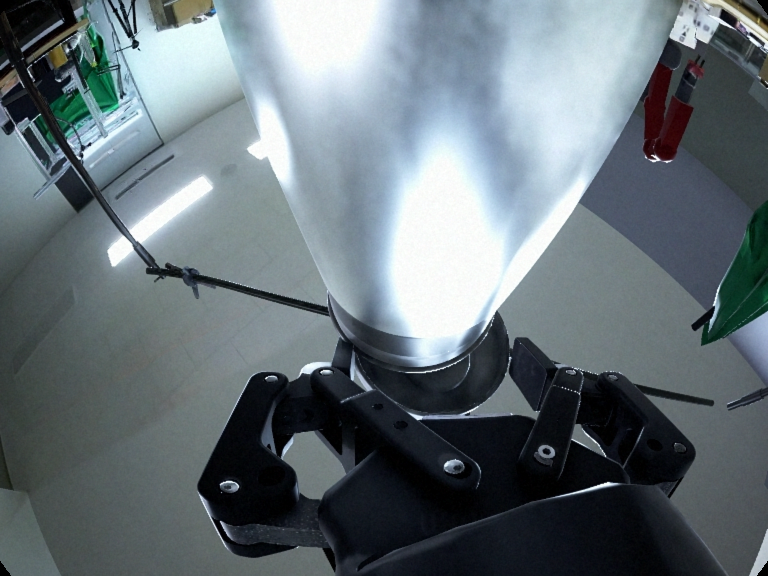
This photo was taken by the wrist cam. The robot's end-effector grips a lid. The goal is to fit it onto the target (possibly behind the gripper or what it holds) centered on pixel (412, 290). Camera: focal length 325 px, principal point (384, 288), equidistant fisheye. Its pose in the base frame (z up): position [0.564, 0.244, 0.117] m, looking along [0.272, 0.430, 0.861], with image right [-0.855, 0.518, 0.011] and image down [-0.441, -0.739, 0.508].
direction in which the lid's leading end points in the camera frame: [0.09, -0.57, -0.82]
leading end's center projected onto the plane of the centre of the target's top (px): (439, 319)
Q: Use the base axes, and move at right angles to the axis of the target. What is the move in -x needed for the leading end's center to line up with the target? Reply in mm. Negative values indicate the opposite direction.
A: -18.4
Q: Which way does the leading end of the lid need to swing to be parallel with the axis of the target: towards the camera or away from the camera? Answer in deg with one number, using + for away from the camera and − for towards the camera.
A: -6
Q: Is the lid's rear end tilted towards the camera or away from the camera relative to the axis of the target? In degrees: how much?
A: towards, 6 degrees
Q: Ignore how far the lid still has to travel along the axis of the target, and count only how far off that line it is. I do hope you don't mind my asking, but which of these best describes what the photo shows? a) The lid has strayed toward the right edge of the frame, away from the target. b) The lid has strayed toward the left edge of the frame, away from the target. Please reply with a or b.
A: a
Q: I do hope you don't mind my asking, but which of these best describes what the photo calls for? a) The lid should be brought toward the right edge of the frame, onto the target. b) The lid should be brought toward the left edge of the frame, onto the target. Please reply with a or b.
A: b
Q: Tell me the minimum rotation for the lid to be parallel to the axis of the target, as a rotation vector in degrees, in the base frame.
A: [-7, -2, 0]
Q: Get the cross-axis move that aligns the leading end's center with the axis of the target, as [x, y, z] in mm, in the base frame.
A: [18.4, 7.4, 0.0]
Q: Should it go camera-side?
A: No.
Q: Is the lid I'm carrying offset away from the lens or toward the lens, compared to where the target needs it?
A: It's offset toward the lens.
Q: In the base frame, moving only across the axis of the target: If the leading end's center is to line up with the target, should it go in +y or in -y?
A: +y
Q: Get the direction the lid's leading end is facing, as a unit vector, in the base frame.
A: [-0.04, 0.12, -0.99]
